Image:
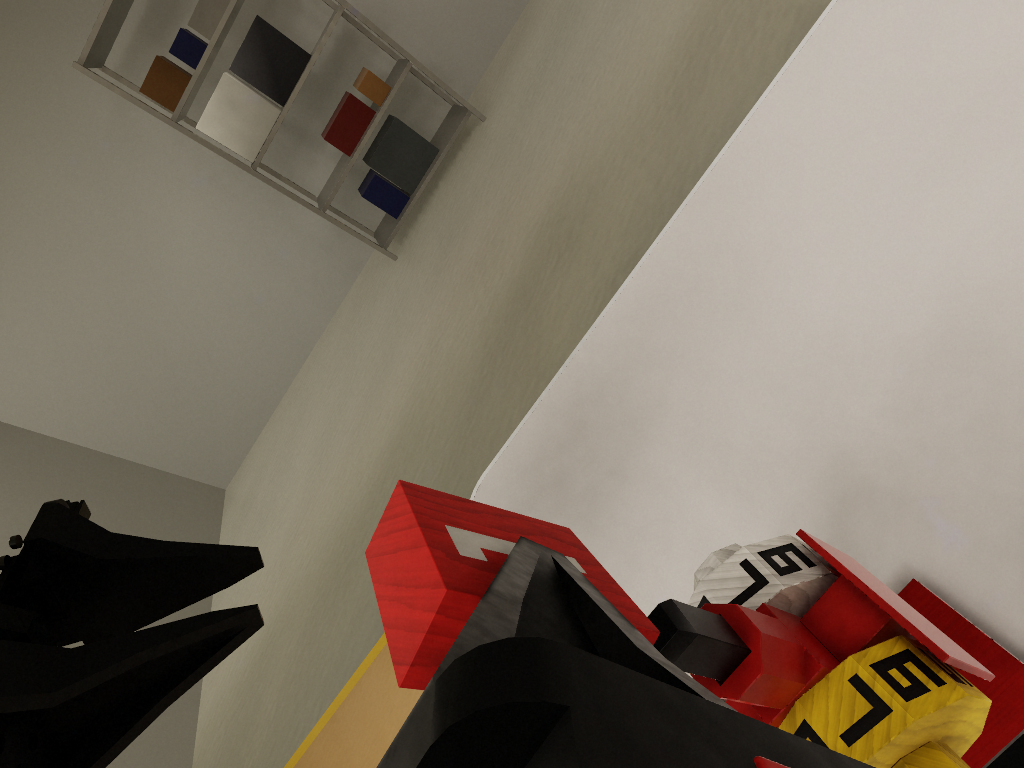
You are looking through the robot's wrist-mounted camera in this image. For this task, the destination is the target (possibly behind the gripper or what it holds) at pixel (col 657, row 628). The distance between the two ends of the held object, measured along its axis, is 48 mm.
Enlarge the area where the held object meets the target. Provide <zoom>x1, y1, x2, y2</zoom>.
<zoom>470, 400, 800, 730</zoom>
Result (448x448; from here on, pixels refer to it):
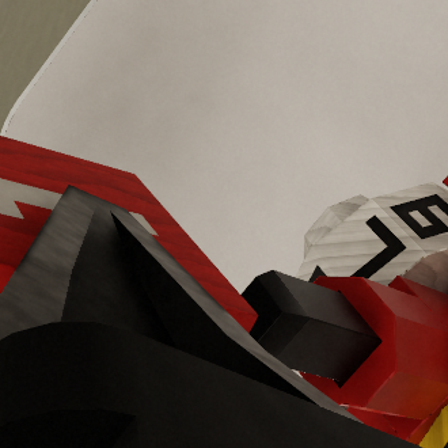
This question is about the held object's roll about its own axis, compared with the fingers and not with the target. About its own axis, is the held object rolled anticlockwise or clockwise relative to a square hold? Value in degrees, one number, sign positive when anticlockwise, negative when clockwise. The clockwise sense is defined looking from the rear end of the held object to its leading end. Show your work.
Across its leading end, its midline runs from [139, 330] to [189, 234]
Square in the fingers, that would run from [134, 323] to [194, 241]
So it's rolled about 10° anticlockwise
Answer: 10
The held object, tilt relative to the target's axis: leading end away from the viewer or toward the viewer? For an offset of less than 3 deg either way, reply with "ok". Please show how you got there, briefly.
If it were straight, the held object would be seen about 44° from end-on
It's seen about 50° from end-on
Its rear end leans 50 - 44 = 6° away from the viewer, so its leading end points toward the viewer
Answer: toward
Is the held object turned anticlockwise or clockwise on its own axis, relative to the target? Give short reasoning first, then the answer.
Across its leading end, its midline runs from [139, 330] to [189, 234]
Matched to the target, that would run from [133, 320] to [195, 243]
So it's rolled about 13° anticlockwise
Answer: anticlockwise
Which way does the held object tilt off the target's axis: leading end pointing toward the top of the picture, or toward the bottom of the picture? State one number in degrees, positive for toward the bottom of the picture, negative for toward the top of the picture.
-3
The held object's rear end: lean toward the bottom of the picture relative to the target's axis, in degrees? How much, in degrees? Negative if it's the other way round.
3
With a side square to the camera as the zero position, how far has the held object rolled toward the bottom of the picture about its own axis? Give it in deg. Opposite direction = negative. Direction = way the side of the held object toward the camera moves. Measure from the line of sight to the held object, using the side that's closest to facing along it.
30
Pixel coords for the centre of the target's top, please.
[254, 310]
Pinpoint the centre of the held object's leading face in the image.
[163, 283]
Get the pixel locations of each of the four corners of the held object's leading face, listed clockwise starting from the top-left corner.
[135, 173], [260, 315], [200, 424], [91, 258]
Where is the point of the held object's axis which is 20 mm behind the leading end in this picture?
[66, 262]
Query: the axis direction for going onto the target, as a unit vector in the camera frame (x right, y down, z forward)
[0.75, 0.40, 0.53]
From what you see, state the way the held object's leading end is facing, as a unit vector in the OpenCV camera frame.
[0.83, 0.34, 0.45]
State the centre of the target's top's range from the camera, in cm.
16.2 cm
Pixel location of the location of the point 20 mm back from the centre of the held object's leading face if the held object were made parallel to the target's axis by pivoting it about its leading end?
[76, 257]
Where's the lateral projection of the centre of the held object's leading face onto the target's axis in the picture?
[164, 283]
